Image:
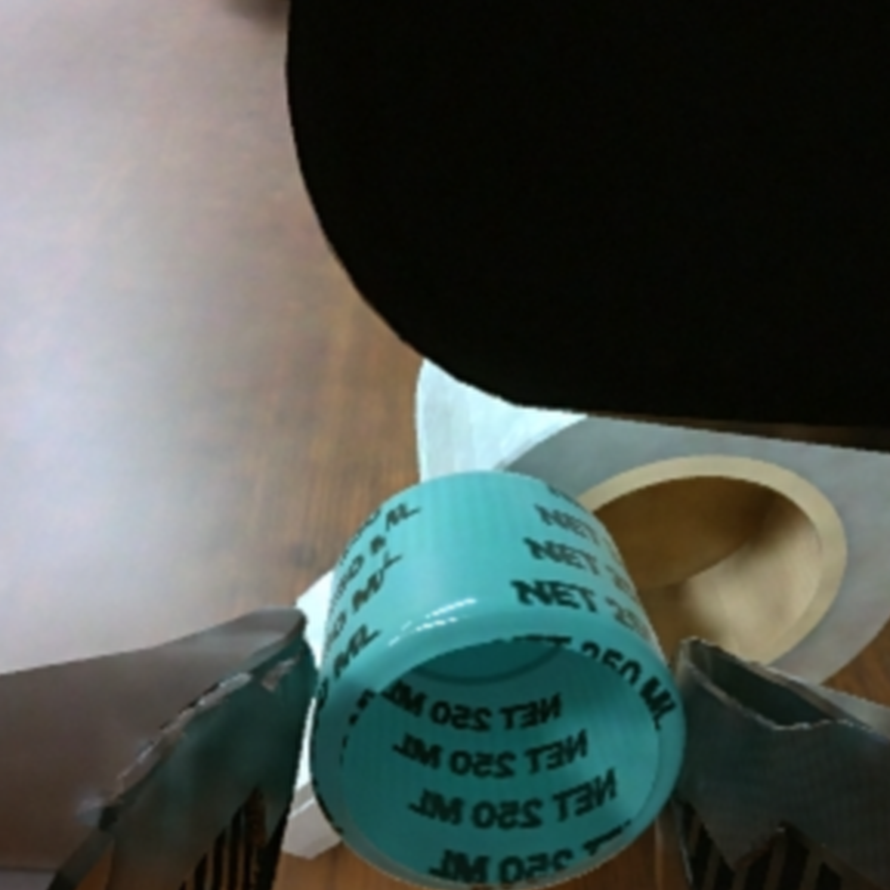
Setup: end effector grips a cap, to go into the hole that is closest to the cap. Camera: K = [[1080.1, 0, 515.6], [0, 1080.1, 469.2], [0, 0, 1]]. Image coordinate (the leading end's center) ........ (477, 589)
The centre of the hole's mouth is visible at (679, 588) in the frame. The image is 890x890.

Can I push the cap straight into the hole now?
No. Swing the cap's tail end 2° left and 12° farther from the camera, pivoting on its leading end. Shift the cap 22.4 mm right and 11.0 mm farther from the camera. Then slide it straight in.
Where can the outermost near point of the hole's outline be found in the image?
(664, 480)
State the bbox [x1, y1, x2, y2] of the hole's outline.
[535, 475, 822, 684]
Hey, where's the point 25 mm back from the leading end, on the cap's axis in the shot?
(498, 744)
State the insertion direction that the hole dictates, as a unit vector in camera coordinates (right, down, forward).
[-0.11, -0.63, 0.77]
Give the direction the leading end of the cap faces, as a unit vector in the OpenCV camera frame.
[-0.11, -0.46, 0.88]
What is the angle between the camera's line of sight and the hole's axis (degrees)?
48°
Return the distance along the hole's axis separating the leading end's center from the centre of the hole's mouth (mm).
3.9 mm
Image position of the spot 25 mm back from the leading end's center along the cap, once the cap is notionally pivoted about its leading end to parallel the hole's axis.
(500, 783)
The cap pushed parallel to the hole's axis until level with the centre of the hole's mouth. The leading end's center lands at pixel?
(474, 565)
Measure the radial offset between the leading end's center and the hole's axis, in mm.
25.0 mm
